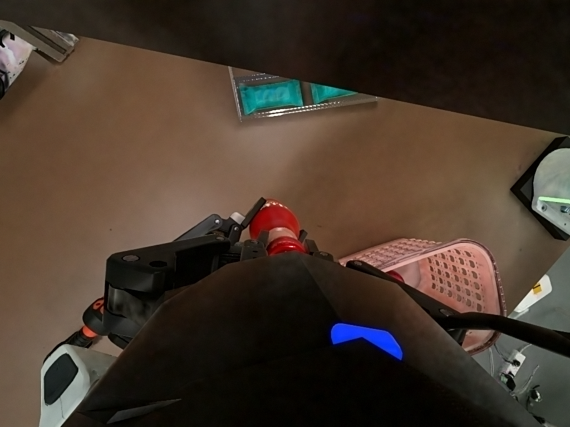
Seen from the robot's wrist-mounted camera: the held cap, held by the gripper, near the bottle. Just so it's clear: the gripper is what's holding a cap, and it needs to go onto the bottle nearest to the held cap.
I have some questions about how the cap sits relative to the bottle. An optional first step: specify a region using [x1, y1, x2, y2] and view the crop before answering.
[230, 210, 330, 310]
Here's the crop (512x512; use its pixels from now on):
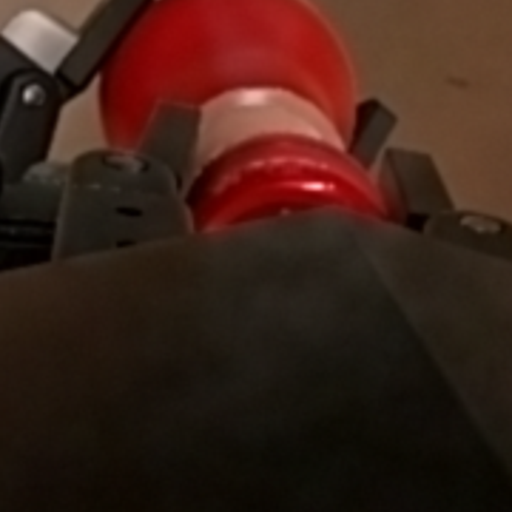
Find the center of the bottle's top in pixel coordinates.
(270, 211)
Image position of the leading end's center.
(282, 232)
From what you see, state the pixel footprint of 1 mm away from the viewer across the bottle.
6.8
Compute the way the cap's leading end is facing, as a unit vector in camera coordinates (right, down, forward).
[-0.02, -0.14, 0.99]
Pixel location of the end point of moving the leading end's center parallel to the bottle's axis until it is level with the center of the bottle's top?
(275, 213)
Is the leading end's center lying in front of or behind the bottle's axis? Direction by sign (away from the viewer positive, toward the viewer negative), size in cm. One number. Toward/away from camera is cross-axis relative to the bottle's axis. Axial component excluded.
0.1
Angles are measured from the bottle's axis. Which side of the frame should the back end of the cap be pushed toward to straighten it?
Right
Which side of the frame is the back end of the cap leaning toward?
Left
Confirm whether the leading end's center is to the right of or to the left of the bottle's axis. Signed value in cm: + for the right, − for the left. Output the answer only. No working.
0.1
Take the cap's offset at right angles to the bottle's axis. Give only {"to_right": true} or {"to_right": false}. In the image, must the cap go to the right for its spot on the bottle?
{"to_right": false}
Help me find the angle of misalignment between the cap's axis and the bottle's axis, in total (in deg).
5
